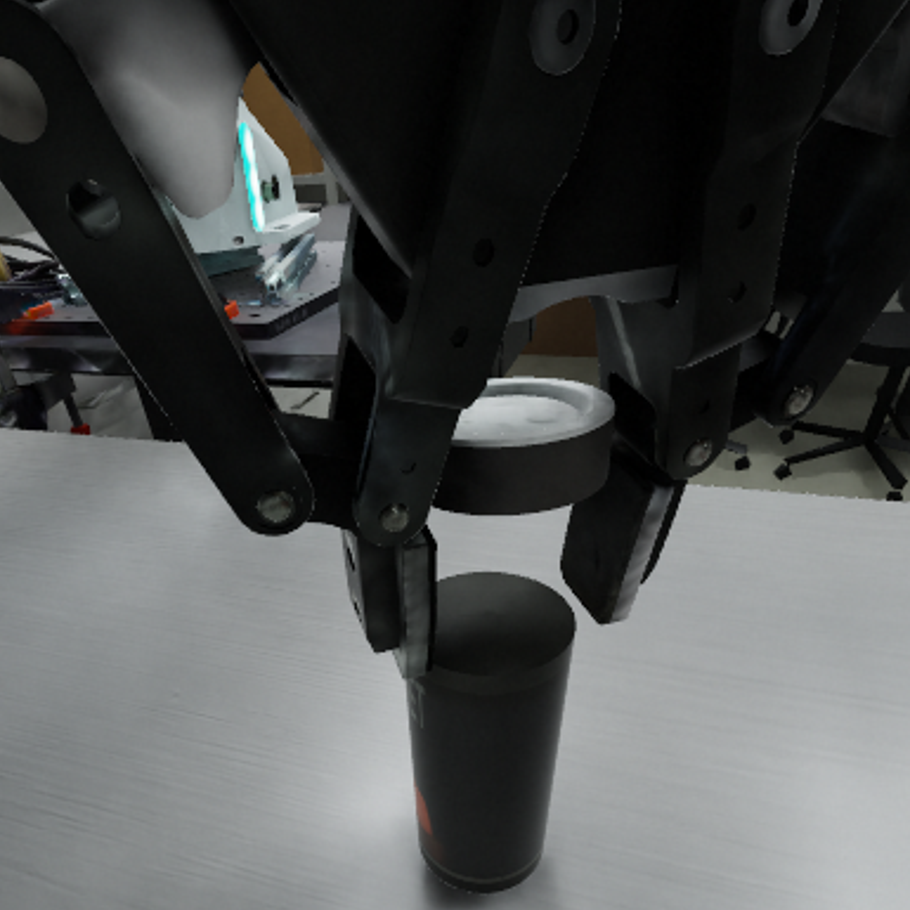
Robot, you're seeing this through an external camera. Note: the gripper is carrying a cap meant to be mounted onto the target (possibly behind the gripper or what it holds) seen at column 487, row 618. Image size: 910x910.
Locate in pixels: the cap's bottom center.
(503, 473)
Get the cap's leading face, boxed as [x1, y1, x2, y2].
[403, 439, 607, 516]
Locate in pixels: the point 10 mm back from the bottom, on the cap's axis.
(503, 421)
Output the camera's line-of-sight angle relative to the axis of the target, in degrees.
53.5
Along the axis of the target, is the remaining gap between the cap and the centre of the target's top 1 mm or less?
No
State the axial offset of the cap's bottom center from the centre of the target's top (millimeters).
33.1
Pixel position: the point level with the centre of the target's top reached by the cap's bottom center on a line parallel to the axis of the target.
(496, 608)
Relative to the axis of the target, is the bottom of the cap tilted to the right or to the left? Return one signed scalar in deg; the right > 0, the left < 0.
1.9
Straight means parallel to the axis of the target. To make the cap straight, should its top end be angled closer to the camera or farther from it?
It should be angled closer to the camera.
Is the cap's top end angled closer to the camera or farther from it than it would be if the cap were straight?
It's angled farther from the camera.
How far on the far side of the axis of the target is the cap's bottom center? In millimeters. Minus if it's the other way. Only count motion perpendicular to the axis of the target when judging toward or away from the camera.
4.2
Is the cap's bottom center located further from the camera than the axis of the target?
Yes
